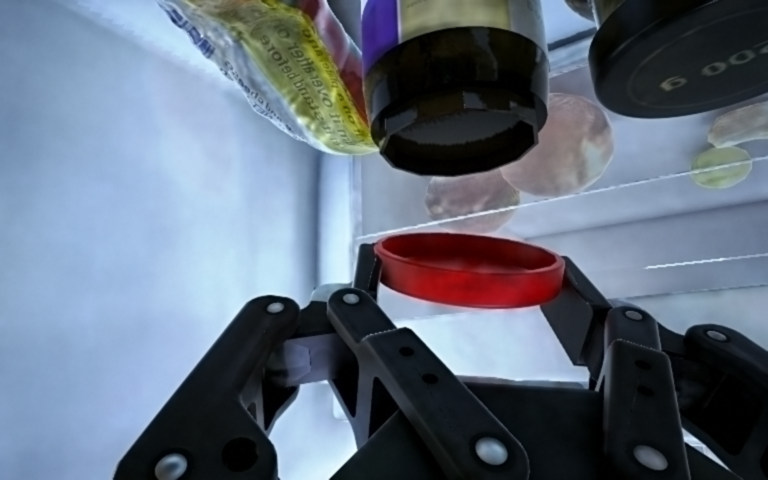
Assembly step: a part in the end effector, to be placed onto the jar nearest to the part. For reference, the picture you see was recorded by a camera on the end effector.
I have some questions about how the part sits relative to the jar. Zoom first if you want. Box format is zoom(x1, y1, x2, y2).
zoom(380, 80, 650, 350)
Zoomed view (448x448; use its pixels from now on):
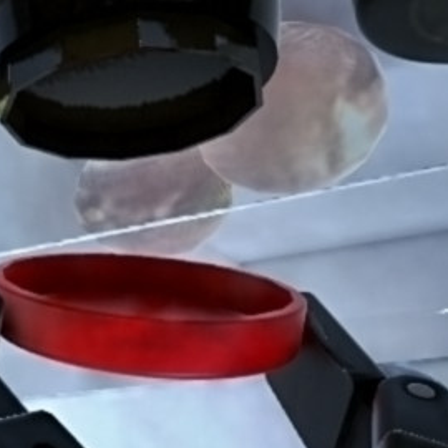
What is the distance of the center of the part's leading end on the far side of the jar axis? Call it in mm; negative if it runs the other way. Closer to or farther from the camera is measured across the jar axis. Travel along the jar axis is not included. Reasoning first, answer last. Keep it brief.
Leading end at (143, 280), jar at (129, 113)
Gap along the axis ≈ 37.8 mm
Pushed straight on, it lands at (131, 112)
Its miss has a component of 0.5 px nearer to the camera
Scale that way ≈ 1.91 px/mm
Offset = 0.5 / 1.91 = 0.3 mm
=> -0.3
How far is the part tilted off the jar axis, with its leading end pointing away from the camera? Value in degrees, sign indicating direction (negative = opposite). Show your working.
If it were straight, the part would be seen about 78° from end-on
It's seen about 101° from end-on
Its tail end leans 101 - 78 = 23° further from the camera, so its leading end points nearer to the camera
=> -23
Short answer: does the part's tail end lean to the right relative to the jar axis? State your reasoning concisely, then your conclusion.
Leading end at (143, 280)
10 mm back along its center line: (139, 326)
If it were straight, that would be at (146, 327)
The difference has a component of 7.7 px to the left
At about 4.88 px/mm, that's 7.7 / 4.88 = 1.6 mm
Its tail end leans asin(1.6 / 10) = 9° that way, so its leading end points to the right
=> no
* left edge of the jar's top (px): (1, 126)
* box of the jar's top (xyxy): [1, 47, 263, 160]
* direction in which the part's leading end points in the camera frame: [0.05, -0.98, -0.19]
